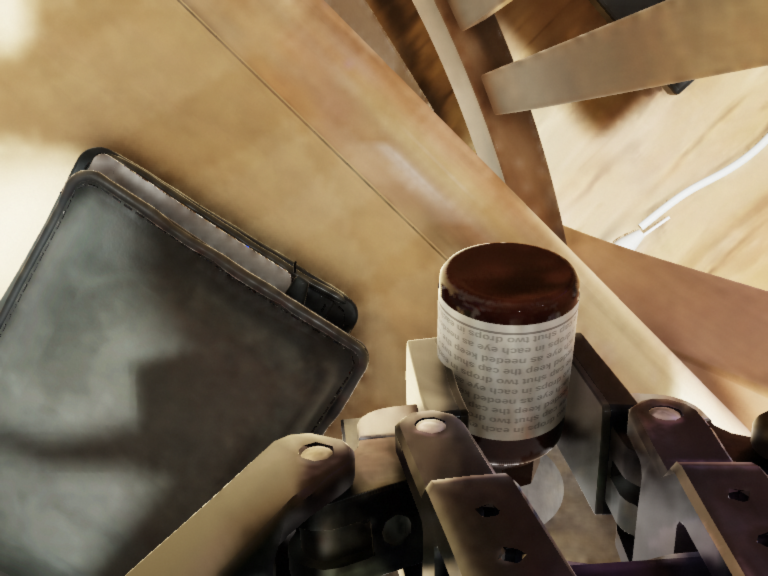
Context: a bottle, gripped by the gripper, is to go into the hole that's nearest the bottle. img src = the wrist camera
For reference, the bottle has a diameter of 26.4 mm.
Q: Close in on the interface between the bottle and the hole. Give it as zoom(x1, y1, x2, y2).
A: zoom(300, 126, 750, 576)
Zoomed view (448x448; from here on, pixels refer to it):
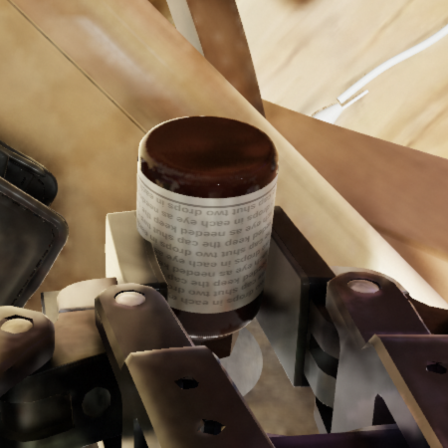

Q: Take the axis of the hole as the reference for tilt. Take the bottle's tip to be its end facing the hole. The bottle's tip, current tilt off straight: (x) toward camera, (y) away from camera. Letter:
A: x

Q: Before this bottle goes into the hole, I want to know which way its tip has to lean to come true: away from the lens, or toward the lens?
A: Away from the lens

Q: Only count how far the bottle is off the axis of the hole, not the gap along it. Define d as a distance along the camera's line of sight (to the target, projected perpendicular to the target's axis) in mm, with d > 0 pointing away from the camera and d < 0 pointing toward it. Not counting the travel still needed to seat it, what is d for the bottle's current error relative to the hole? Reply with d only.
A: 3.3

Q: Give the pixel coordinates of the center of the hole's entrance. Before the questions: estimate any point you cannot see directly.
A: (194, 354)

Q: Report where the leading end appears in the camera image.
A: (195, 334)

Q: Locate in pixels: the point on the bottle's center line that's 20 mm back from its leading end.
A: (200, 260)

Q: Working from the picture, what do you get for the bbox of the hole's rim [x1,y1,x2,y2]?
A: [127, 307, 262, 407]

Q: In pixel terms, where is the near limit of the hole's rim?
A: (190, 407)

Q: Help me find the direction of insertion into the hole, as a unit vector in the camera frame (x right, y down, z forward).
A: [0.02, 0.84, 0.54]

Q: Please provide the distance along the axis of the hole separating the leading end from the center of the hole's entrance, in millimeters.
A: 2.5 mm

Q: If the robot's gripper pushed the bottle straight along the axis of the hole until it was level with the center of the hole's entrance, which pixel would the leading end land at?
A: (195, 342)
